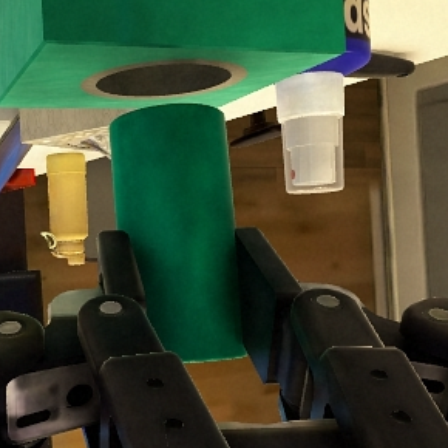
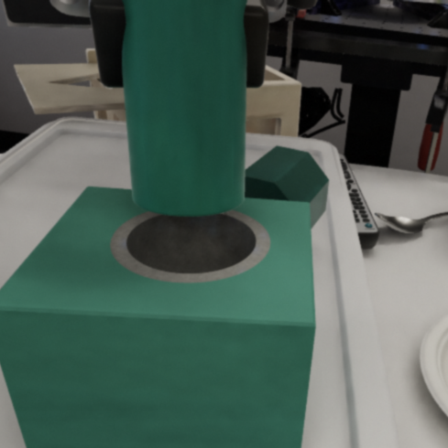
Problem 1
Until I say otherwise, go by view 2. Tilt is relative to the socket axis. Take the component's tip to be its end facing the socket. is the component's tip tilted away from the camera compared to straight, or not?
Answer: no

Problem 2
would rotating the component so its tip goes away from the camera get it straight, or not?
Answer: yes

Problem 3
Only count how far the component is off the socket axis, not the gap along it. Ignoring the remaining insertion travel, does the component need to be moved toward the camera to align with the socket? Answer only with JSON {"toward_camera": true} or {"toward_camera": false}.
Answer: {"toward_camera": true}

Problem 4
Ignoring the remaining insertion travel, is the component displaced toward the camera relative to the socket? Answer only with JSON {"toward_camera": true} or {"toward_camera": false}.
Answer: {"toward_camera": false}

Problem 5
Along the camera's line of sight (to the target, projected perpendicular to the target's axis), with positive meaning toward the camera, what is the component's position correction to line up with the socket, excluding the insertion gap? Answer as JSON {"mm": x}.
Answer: {"mm": 3}
